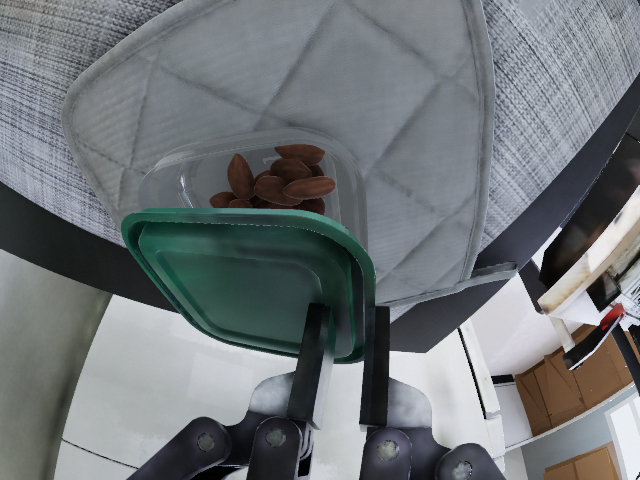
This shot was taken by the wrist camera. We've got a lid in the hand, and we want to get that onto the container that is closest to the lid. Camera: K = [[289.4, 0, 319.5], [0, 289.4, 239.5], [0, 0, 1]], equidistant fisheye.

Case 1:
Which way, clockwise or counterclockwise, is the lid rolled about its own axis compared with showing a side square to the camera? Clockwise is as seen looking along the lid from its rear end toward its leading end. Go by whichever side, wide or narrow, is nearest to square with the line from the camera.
Counterclockwise

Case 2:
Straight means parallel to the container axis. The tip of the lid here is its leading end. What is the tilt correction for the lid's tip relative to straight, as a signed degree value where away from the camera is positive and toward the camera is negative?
+8°

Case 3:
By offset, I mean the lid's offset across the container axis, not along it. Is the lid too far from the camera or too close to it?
Too far from the camera, by 8 mm.

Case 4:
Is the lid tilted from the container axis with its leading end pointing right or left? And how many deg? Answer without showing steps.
Right, 12°
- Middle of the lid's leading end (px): [253, 294]
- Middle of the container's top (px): [259, 253]
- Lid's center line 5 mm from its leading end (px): [249, 305]
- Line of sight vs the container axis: 45°
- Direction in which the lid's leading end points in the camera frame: [0.20, -0.71, 0.68]
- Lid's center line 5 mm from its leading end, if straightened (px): [252, 305]
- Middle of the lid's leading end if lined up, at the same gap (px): [254, 280]
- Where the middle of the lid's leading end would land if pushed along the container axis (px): [257, 267]
